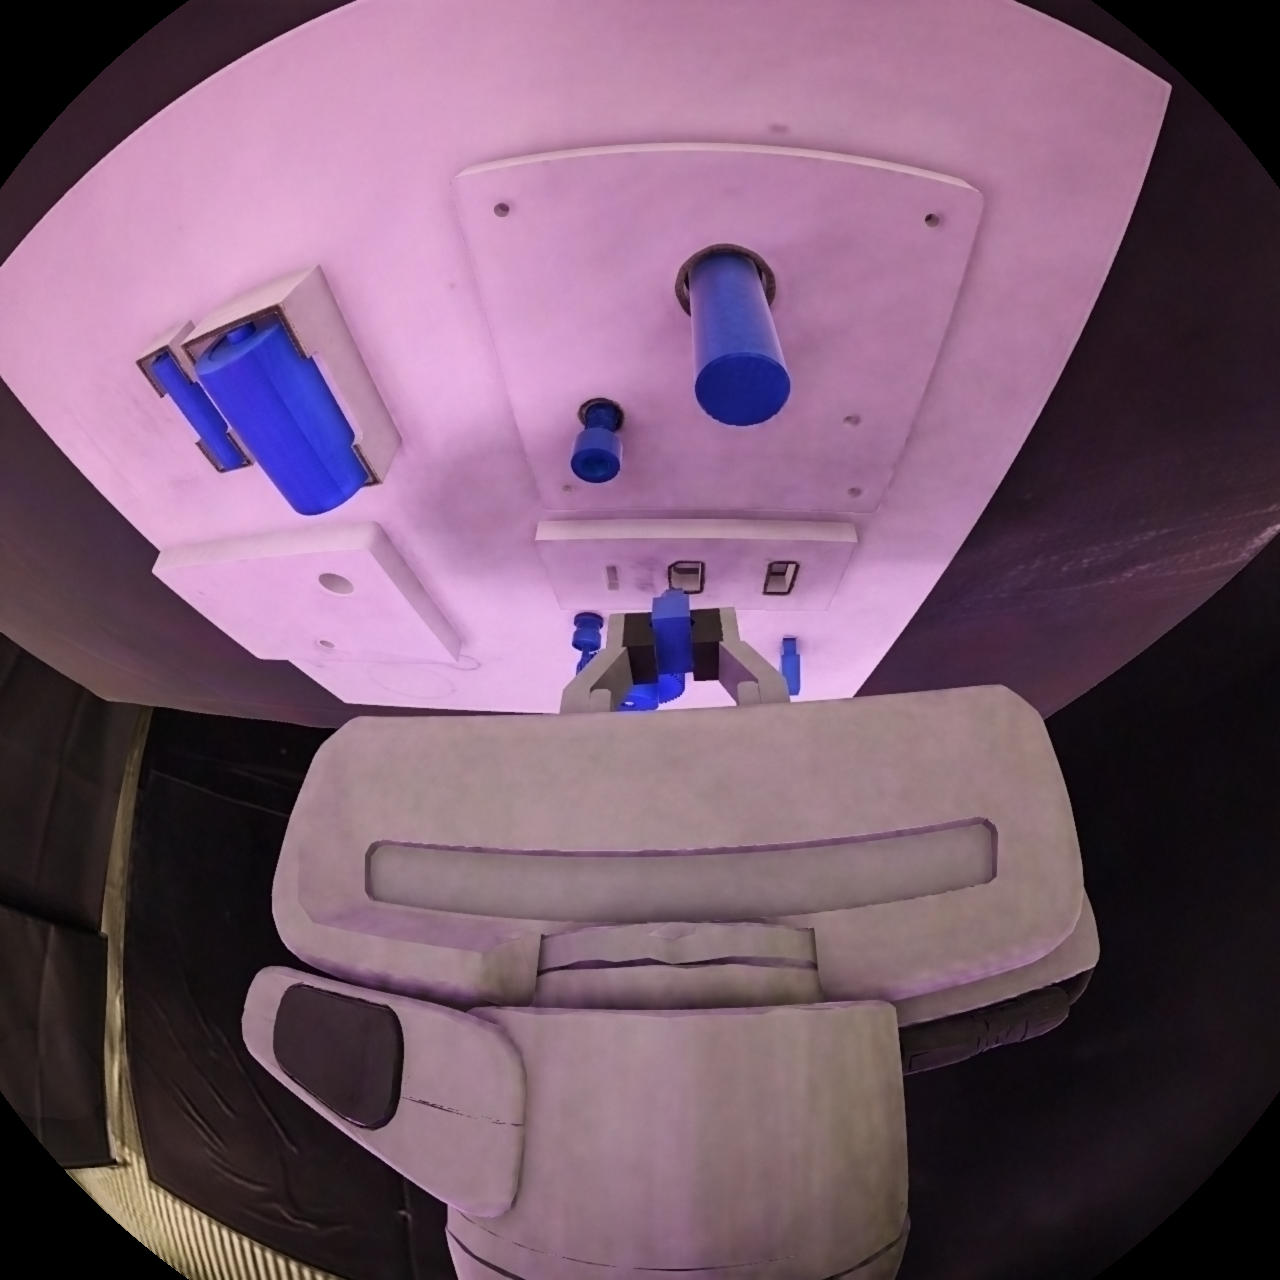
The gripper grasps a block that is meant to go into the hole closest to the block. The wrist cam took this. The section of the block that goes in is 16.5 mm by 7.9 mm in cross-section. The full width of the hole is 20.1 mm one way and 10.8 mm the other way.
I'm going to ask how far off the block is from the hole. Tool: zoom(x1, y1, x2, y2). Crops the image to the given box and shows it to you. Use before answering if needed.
zoom(540, 500, 780, 740)
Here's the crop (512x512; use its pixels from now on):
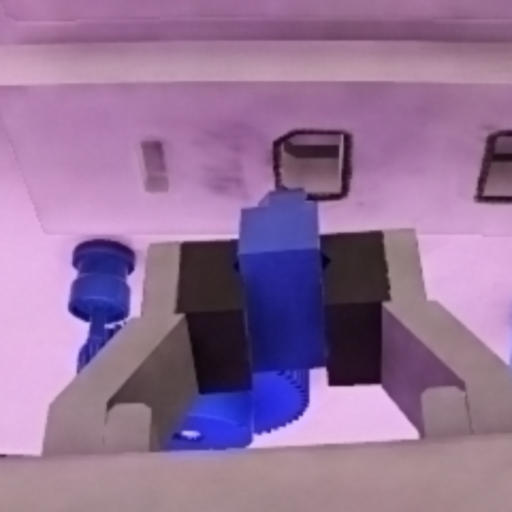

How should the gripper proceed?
Swing the block's rear end 32° farther from the camera, pivoting on its leading end. Turn it 5° clockwise, as seen from its rear end. Move the block 4.7 mm right and 7.0 mm farther from the camera. Then push it straight in.

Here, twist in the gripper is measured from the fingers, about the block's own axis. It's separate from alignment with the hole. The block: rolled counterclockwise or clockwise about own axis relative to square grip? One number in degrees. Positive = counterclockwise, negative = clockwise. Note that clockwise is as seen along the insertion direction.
+2

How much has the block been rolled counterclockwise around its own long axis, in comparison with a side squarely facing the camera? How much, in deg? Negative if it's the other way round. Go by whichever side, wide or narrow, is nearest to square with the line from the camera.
+5

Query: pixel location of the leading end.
[285, 233]

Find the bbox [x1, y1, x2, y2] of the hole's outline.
[282, 134, 343, 196]

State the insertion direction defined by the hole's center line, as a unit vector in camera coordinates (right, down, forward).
[0.04, -0.89, 0.46]

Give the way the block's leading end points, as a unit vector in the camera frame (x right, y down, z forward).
[0.05, -0.51, 0.86]

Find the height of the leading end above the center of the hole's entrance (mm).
18.1

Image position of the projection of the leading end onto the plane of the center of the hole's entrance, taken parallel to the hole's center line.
[286, 144]
